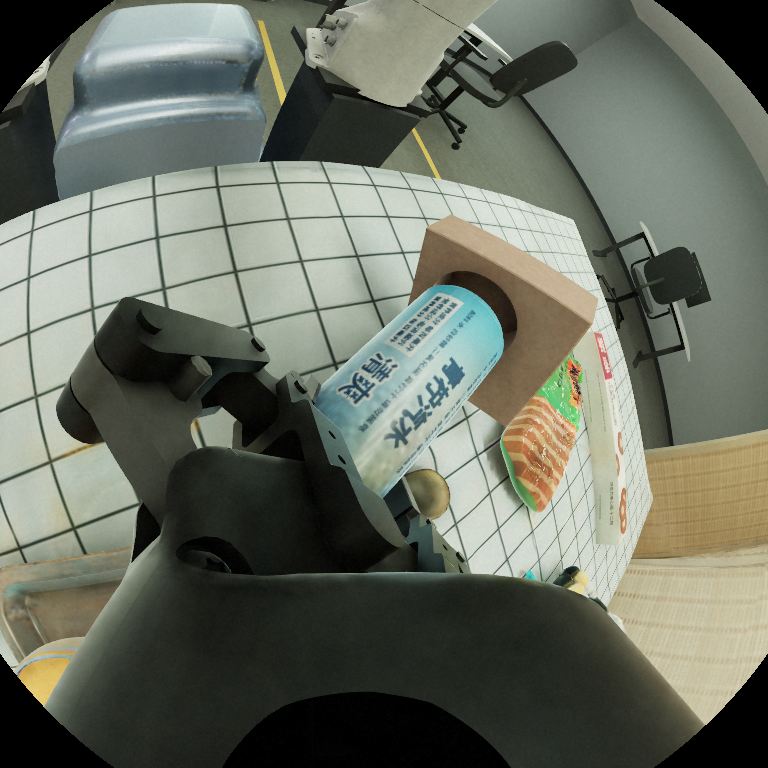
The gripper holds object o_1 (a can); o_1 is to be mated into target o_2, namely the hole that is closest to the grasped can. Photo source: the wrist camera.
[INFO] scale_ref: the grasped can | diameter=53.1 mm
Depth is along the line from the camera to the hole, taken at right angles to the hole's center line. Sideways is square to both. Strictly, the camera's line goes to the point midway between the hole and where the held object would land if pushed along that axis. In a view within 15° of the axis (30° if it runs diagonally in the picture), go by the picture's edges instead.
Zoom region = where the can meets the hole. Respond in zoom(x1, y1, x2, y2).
zoom(320, 230, 580, 490)
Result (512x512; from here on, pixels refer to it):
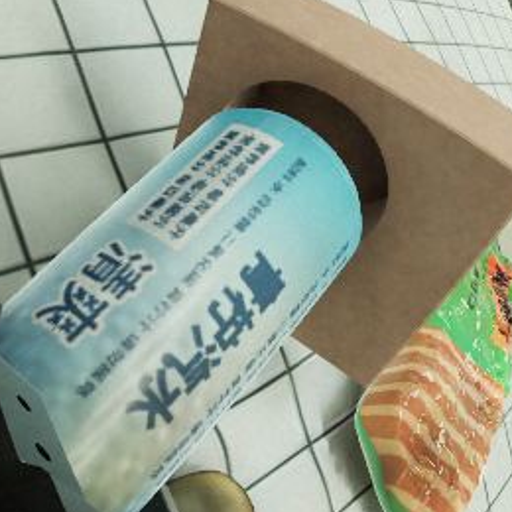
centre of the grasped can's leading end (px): (286, 181)
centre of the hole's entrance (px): (297, 169)
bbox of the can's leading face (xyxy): [216, 106, 362, 249]
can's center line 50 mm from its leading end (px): (170, 303)
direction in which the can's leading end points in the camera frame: [0.66, -0.67, 0.33]
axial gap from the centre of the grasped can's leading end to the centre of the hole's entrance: 7.9 mm
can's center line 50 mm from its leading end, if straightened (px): (187, 291)
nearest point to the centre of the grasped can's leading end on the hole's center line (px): (285, 183)
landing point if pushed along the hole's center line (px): (298, 167)
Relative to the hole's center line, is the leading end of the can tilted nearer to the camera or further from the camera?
nearer
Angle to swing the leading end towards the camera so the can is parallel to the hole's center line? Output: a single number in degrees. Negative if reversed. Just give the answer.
-12
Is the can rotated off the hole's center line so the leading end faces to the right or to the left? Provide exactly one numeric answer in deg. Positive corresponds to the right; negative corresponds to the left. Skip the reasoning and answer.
1
